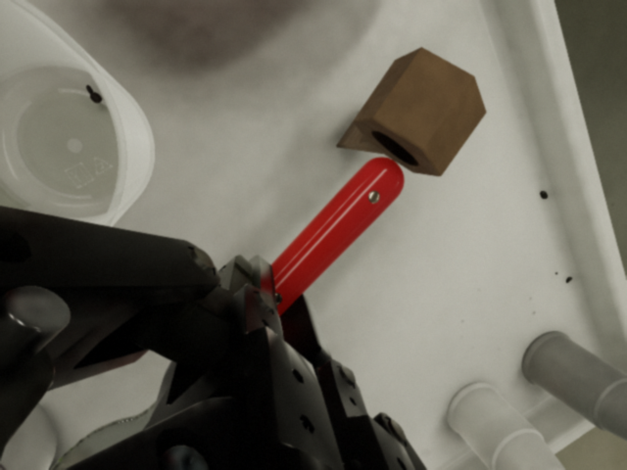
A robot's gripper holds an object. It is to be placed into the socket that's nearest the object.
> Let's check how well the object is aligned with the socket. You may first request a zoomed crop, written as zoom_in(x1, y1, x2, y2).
zoom_in(260, 50, 500, 290)
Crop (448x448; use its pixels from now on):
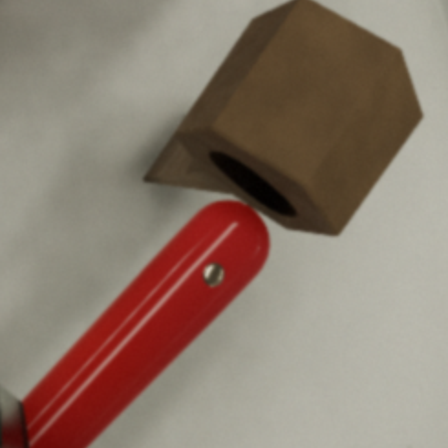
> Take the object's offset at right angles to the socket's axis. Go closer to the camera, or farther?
Closer.
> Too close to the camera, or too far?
Too far.
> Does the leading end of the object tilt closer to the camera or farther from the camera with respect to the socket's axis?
farther
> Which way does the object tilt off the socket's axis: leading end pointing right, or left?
right
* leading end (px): x=255, y=214
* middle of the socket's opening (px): x=252, y=184
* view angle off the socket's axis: 76 deg
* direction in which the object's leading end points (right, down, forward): [0.69, -0.71, 0.12]
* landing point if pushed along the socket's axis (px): x=265, y=201
